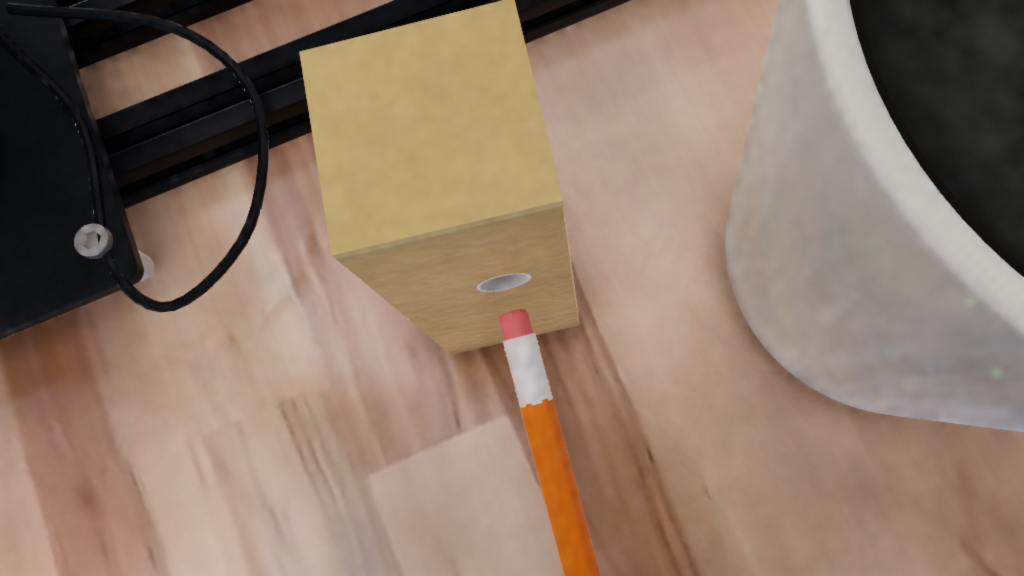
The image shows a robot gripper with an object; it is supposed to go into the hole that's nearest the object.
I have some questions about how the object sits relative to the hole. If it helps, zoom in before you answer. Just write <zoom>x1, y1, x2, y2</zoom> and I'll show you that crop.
<zoom>370, 260, 580, 470</zoom>
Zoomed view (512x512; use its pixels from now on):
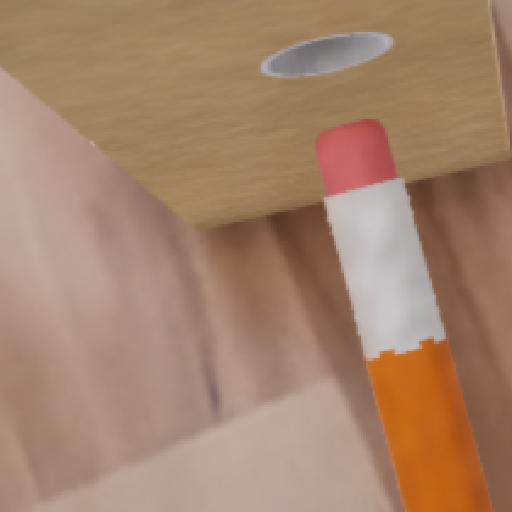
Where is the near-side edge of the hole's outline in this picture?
(323, 39)
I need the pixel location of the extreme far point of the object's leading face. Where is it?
(346, 127)
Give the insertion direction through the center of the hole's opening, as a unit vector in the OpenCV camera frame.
[-0.21, -0.95, 0.25]
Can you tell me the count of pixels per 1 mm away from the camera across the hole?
3.0
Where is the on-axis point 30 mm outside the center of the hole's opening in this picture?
(401, 399)
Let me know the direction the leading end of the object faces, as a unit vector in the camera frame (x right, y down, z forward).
[-0.26, -0.96, 0.07]
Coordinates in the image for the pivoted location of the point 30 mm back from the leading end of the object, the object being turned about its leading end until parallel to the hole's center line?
(422, 477)
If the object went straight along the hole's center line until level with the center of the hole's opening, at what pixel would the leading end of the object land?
(330, 53)
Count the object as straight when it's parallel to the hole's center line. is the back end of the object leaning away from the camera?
yes
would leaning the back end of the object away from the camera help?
no
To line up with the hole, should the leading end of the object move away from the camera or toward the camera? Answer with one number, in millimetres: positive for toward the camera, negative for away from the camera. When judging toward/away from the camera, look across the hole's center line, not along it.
-0.4
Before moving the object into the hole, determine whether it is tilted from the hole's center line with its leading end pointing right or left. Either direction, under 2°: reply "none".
Left
